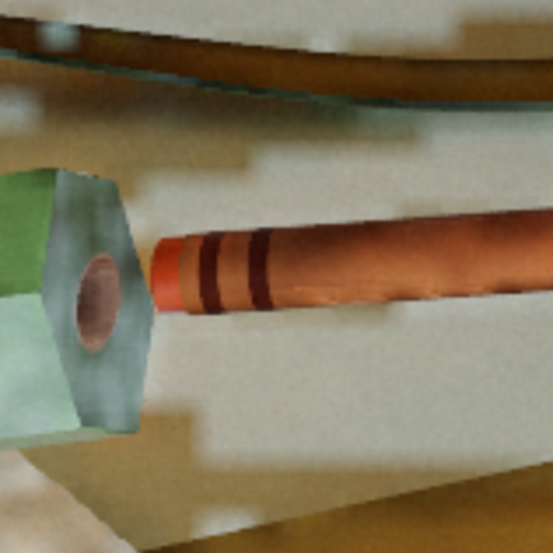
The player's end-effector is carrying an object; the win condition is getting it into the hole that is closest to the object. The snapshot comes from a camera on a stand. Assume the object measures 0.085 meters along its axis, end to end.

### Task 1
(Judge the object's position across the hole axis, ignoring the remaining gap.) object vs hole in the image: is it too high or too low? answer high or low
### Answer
high
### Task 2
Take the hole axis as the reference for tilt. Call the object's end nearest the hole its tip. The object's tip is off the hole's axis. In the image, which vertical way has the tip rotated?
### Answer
Up
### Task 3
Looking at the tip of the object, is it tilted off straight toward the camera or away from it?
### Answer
Toward
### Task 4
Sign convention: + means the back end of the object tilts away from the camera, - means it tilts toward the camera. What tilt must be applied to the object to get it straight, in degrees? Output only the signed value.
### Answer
-12
